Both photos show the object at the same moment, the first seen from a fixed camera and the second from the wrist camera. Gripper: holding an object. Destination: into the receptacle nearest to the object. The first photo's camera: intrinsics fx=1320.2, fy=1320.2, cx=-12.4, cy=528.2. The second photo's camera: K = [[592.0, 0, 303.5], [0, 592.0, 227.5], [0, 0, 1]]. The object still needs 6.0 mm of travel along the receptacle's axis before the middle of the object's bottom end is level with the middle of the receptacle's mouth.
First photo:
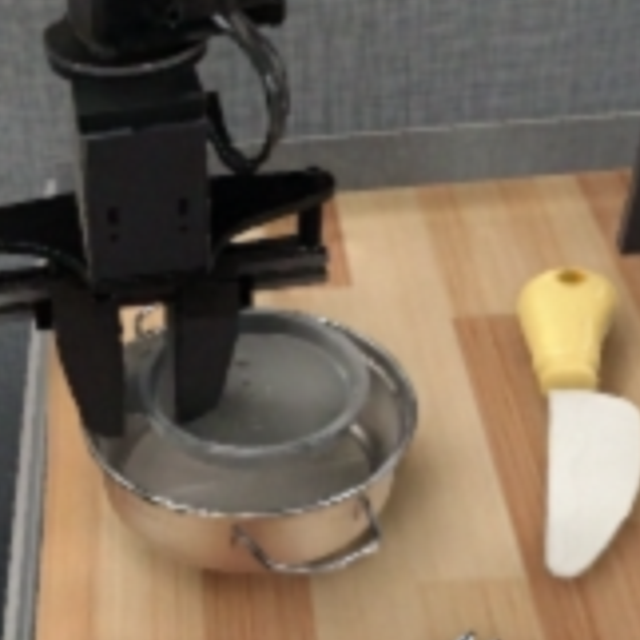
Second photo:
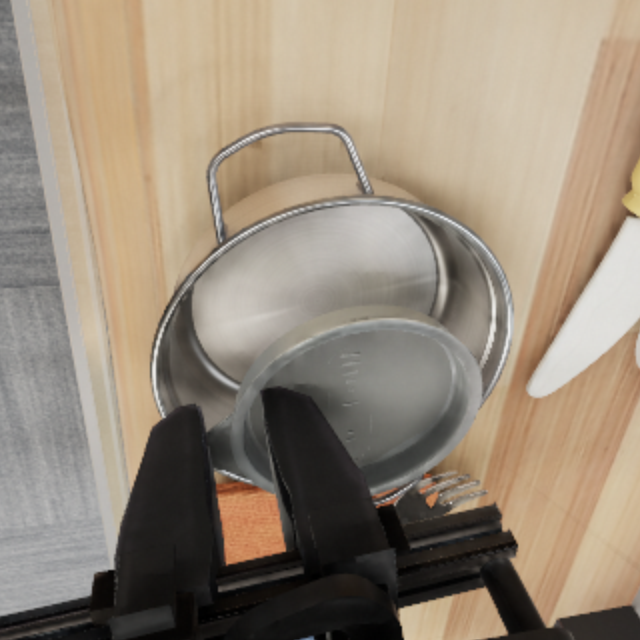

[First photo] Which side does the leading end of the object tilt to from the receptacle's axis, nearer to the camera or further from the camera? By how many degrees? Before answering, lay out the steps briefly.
Leading end at (251, 398)
10 mm back along its center line: (252, 372)
If it were straight, that would be at (251, 370)
The difference has a component of 1.3 px nearer to the camera
At about 2.18 px/mm, that's 1.3 / 2.18 = 0.6 mm
Its rear end leans asin(0.6 / 10) = 3° that way, so its leading end points further from the camera
=> 3 degrees further
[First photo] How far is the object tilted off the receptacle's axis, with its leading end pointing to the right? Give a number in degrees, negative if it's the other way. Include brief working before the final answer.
Leading end at (251, 398)
10 mm back along its center line: (252, 372)
If it were straight, that would be at (251, 370)
The difference has a component of 0.7 px to the right
At about 3.6 px/mm, that's 0.7 / 3.6 = 0.2 mm
Its rear end leans asin(0.2 / 10) = 1° that way, so its leading end points to the left
=> -1
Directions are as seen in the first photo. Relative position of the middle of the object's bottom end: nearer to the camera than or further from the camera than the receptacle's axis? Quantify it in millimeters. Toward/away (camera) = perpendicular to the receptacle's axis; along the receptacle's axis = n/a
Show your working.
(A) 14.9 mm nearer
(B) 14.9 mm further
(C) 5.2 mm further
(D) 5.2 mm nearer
The first photo: leading end at (251, 398), receptacle at (245, 403)
The second photo: leading end at (351, 396), receptacle at (341, 365)
Let g be the gap along the axis, d the offset away from the first photo's camera, and s the offset to the right in the first photo
s ≈ 1.9 mm
In the first photo it looks 1.4 mm out along the axis: 0.77 g + 0.63 d = 1.4
In the second photo it looks 8.2 mm out along the axis: 0.69 g - 0.67 d + 0.28 s = 8.2
Solving: g = 6.1 mm, d = -5.2 mm
=> D
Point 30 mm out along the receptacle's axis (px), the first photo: (244, 319)
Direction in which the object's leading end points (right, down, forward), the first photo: [0.13, 0.67, 0.73]
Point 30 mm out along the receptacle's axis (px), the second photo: (374, 457)
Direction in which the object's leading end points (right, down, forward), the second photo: [-0.20, -0.52, 0.83]
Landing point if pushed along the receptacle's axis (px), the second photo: (345, 380)
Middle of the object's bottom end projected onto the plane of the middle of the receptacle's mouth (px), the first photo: (251, 414)
